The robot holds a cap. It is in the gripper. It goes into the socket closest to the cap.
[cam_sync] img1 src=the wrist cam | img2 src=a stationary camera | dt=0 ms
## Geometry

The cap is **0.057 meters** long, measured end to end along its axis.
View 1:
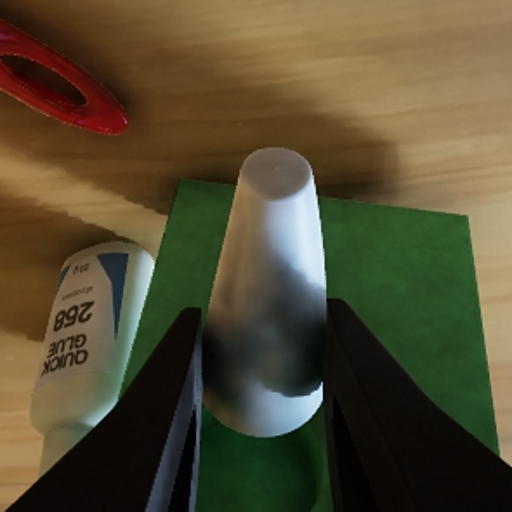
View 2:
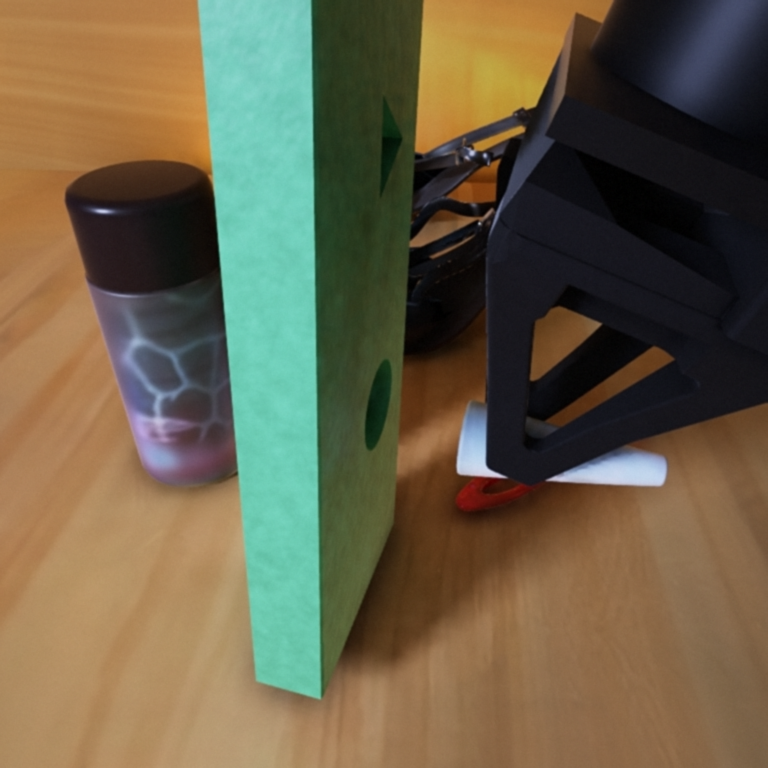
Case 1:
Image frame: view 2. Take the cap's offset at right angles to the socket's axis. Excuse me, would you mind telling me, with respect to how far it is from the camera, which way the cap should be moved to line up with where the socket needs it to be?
Nearer the camera

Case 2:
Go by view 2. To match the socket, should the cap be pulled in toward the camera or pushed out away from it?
Pulled in

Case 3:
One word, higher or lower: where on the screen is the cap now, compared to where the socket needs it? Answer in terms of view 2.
lower

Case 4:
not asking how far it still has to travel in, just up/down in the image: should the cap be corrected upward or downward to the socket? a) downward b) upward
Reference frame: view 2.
b

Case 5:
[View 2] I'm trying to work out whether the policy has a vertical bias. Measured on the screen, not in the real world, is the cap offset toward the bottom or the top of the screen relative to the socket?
Bottom
